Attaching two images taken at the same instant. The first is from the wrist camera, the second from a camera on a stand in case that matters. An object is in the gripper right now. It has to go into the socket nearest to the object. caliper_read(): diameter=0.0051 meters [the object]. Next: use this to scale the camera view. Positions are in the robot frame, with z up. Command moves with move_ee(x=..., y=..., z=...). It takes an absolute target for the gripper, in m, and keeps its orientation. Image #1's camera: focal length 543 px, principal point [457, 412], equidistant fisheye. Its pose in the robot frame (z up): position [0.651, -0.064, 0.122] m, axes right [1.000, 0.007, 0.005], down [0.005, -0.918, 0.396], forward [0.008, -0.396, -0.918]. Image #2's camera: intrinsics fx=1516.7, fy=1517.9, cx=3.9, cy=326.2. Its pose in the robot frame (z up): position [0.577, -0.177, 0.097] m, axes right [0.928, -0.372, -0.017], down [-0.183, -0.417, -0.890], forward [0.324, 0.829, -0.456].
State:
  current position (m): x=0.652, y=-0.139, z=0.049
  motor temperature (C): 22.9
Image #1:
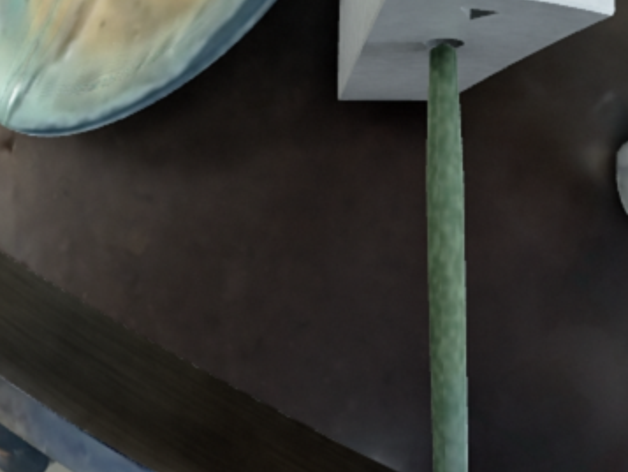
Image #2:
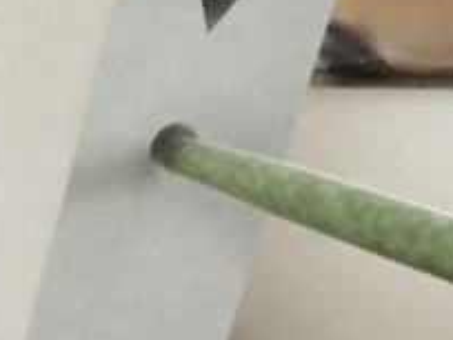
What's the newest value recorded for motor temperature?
22.9 C
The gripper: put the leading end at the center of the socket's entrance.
move_ee(x=0.652, y=-0.139, z=0.049)
